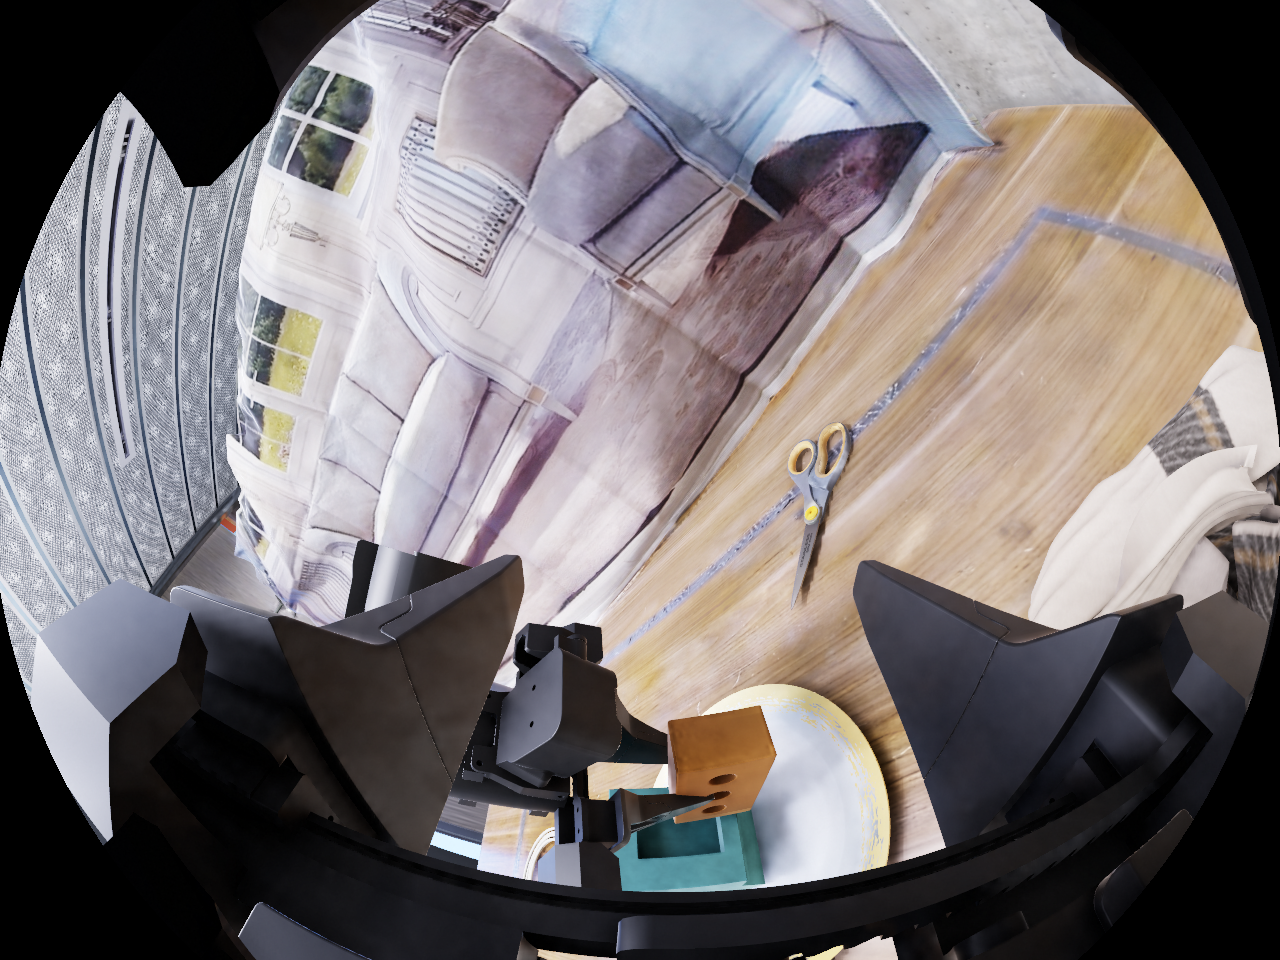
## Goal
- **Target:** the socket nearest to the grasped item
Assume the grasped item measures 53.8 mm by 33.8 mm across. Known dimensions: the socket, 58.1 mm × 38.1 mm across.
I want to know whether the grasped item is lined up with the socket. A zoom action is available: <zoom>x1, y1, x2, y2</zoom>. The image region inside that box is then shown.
<zoom>580, 650, 840, 910</zoom>
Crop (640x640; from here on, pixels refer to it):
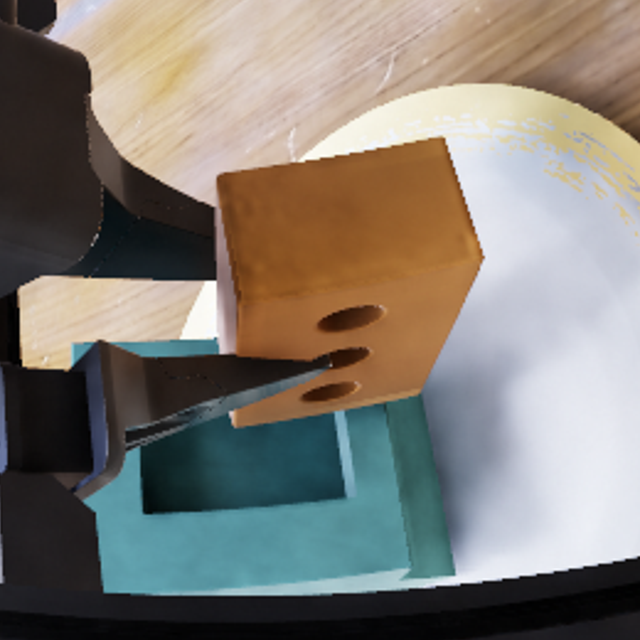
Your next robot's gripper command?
Turn the grasped item 4° clockwise, as seen from its rear end. Move the grasped item 12.5 mm left and 30.5 mm towards the camera. Then slide it straight in.
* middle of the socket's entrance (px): (244, 447)
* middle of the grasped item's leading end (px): (316, 362)
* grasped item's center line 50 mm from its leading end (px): (330, 300)
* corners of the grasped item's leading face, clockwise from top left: (216, 326), (394, 296), (420, 395), (232, 428)
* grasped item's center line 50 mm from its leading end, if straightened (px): (338, 296)
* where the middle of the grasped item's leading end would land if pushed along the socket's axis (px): (315, 367)
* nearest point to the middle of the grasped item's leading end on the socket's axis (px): (245, 444)
